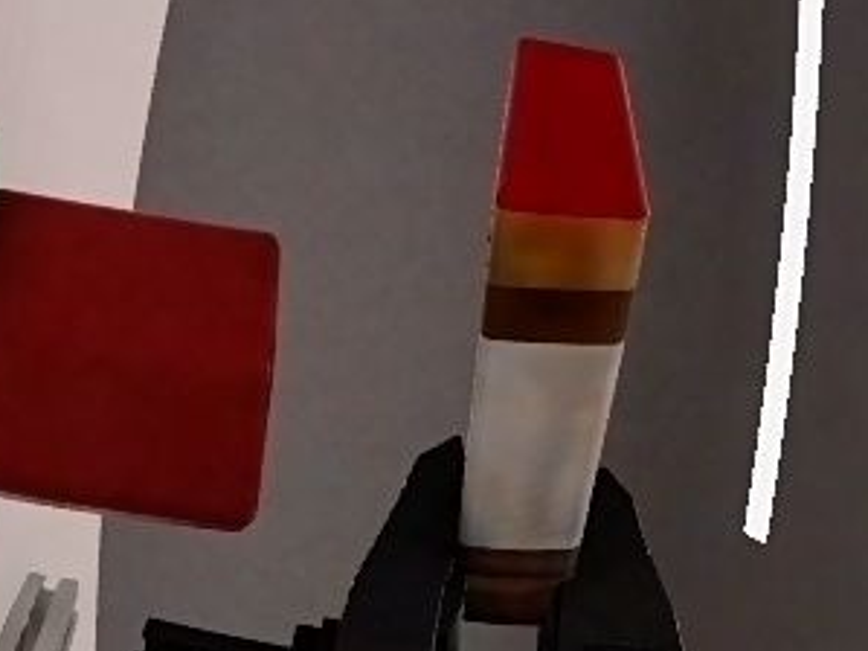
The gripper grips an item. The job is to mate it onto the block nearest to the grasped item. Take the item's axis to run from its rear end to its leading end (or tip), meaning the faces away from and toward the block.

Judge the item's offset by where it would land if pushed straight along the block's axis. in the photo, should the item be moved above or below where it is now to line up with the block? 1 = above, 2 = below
2
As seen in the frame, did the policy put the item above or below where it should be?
Above
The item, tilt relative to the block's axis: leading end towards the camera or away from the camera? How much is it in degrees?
16° away
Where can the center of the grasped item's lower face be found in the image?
(479, 335)
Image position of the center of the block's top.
(262, 385)
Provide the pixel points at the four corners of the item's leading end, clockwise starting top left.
(514, 27), (472, 410), (446, 625), (491, 192)
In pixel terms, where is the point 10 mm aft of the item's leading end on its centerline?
(548, 342)
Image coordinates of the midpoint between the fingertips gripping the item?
(509, 512)
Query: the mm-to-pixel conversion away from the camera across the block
0.5
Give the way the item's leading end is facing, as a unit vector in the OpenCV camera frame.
[-0.99, -0.11, 0.00]
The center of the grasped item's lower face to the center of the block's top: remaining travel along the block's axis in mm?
30 mm
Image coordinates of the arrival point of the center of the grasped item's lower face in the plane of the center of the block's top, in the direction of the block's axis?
(271, 310)
